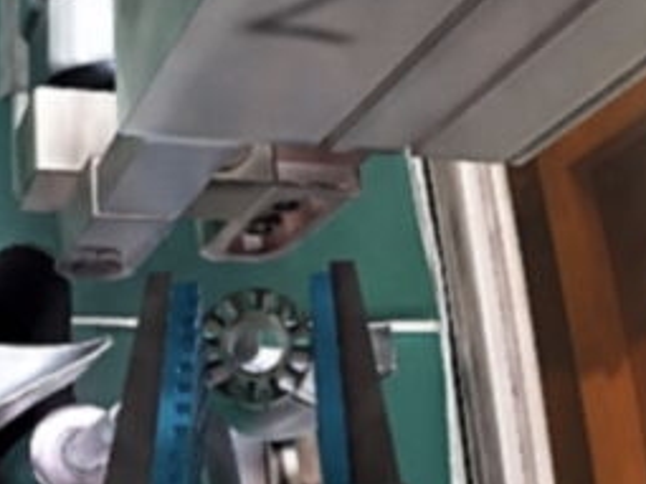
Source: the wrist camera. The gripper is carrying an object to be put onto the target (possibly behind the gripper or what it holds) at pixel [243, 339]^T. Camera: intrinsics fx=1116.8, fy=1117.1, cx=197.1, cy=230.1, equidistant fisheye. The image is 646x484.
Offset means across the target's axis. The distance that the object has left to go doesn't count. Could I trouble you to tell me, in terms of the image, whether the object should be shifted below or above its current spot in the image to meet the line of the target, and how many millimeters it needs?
Above, 4 mm

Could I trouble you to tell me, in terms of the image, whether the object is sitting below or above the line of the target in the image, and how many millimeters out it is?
Below, 4 mm

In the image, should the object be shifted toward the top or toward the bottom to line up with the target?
Toward the top

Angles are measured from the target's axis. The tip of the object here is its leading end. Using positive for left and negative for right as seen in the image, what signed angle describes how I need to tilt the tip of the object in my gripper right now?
23.2°

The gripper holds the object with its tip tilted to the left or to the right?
The tip is tilted to the right.

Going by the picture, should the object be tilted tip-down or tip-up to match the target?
tip-down

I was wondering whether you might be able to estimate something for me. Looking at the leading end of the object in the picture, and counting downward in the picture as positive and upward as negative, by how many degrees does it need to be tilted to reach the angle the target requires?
+6.5°
